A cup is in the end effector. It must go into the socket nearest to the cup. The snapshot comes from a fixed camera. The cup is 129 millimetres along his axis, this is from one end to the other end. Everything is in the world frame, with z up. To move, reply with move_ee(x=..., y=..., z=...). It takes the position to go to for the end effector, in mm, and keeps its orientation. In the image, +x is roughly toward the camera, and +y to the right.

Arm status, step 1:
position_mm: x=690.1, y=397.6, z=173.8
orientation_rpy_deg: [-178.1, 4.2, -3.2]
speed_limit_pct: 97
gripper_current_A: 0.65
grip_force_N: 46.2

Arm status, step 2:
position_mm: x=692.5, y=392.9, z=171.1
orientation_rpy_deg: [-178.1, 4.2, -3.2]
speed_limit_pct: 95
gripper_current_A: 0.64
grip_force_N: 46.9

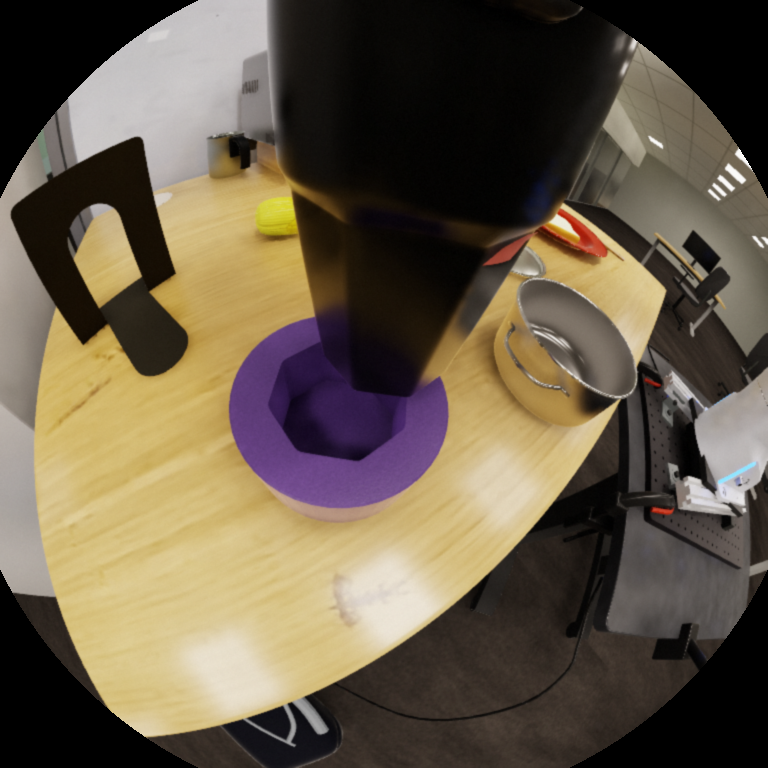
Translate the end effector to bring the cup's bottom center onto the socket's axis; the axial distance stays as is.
move_ee(x=707.7, y=376.3, z=171.1)
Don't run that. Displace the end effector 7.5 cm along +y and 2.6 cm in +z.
move_ee(x=692.5, y=467.9, z=197.1)
